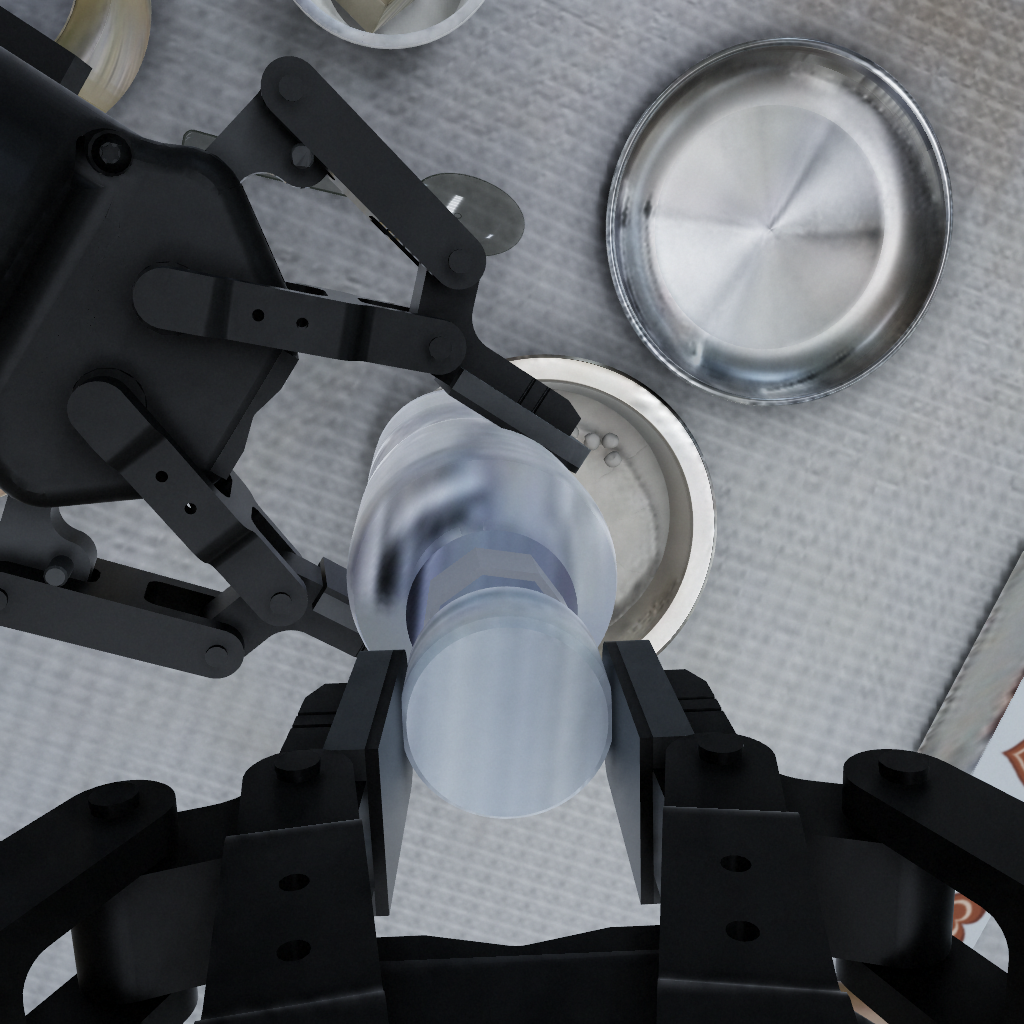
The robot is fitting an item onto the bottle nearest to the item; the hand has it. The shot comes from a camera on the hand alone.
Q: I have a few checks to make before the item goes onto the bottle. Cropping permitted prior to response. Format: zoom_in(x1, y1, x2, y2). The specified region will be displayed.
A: zoom_in(330, 480, 650, 800)
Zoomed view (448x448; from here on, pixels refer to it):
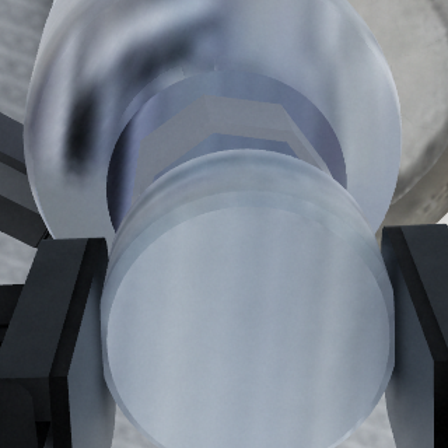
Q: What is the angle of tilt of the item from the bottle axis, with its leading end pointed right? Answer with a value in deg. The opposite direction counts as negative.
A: 4
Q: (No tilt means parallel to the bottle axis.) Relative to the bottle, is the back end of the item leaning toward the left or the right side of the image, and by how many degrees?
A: Toward the left side, 4 degrees
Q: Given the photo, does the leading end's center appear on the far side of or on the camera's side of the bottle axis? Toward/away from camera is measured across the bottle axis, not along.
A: Far side
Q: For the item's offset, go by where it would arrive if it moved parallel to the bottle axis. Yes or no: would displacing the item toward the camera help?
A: Yes
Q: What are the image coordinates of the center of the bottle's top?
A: [235, 221]
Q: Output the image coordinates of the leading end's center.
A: [245, 281]
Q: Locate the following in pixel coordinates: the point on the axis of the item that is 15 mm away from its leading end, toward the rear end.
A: [248, 335]
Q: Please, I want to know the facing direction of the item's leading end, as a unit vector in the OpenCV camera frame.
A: [-0.03, -0.21, 0.98]
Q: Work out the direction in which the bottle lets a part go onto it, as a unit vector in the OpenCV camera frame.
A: [-0.09, -0.21, 0.97]
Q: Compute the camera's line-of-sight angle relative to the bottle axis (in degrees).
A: 19 deg
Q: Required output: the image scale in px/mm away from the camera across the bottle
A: 7.9
